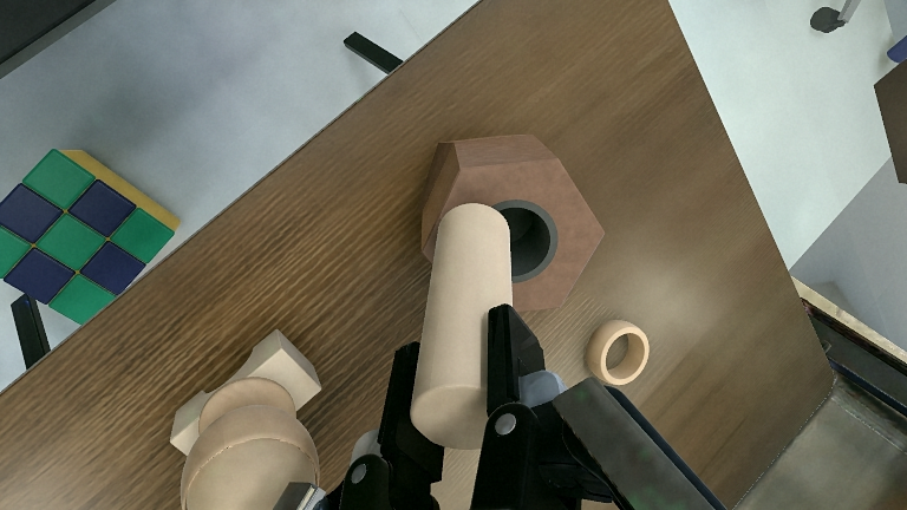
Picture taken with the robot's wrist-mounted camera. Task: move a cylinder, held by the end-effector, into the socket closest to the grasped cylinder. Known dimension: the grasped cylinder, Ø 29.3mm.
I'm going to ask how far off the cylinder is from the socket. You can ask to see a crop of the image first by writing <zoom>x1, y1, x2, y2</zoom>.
<zoom>330, 100, 740, 510</zoom>
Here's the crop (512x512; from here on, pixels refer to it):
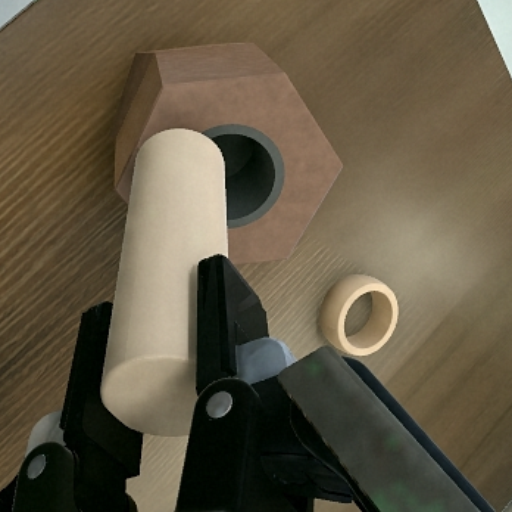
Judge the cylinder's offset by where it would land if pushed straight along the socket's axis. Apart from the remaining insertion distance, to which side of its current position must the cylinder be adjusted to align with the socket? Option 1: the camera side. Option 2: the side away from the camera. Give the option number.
2
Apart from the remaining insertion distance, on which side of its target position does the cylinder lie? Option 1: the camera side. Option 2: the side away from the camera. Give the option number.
1
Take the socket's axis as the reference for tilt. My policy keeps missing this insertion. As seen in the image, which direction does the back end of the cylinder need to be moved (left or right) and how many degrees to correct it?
Right, 10 degrees
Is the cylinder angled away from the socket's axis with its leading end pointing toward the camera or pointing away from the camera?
Toward
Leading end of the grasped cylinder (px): (179, 165)
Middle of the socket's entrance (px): (229, 178)
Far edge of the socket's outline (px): (241, 217)
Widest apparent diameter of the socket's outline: 93 px
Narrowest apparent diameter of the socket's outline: 85 px
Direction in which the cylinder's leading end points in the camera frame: [0.06, -0.60, 0.79]
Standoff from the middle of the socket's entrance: 0.41 cm
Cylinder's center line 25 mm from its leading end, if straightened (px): (186, 195)
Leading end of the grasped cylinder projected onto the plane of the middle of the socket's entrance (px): (178, 161)
